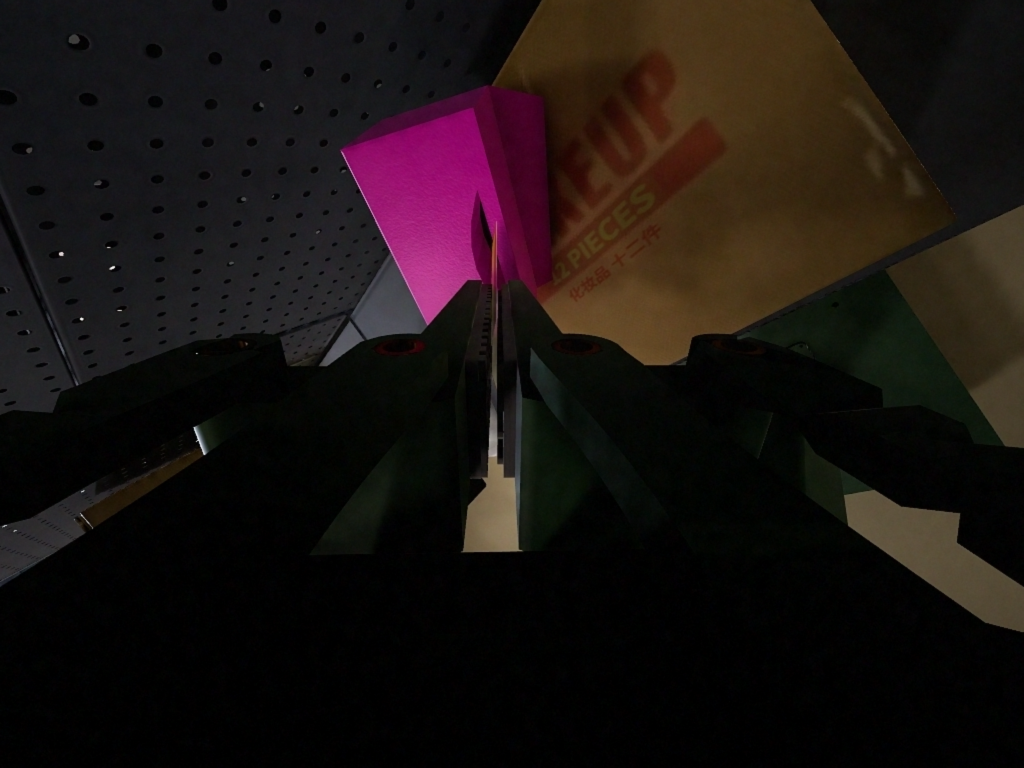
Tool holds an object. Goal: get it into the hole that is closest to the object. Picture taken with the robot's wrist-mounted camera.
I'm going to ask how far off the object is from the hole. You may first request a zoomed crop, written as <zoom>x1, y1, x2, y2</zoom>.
<zoom>400, 160, 650, 410</zoom>
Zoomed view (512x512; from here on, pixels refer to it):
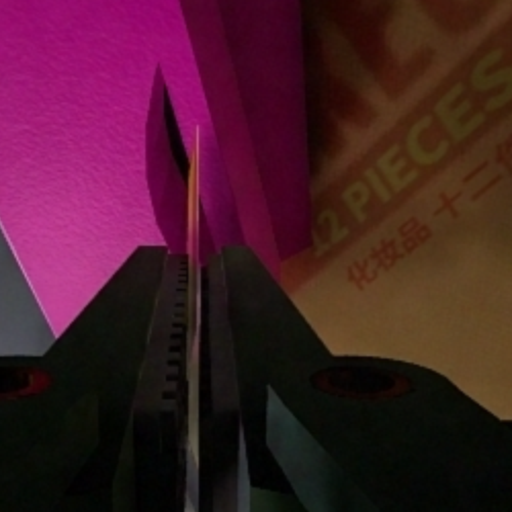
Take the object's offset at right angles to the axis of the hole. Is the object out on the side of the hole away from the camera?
Yes
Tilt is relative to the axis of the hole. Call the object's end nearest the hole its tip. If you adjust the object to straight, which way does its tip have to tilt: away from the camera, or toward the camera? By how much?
Away from the camera, 5 degrees
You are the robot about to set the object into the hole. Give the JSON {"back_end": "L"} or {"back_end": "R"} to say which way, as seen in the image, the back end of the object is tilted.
{"back_end": "R"}
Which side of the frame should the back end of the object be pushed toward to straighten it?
Left
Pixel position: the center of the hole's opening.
(180, 216)
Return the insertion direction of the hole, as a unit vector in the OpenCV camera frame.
[0.04, -0.70, 0.72]
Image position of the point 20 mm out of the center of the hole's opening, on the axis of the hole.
(169, 272)
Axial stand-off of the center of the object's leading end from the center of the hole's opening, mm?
4.9 mm
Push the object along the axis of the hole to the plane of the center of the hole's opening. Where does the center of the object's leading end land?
(219, 242)
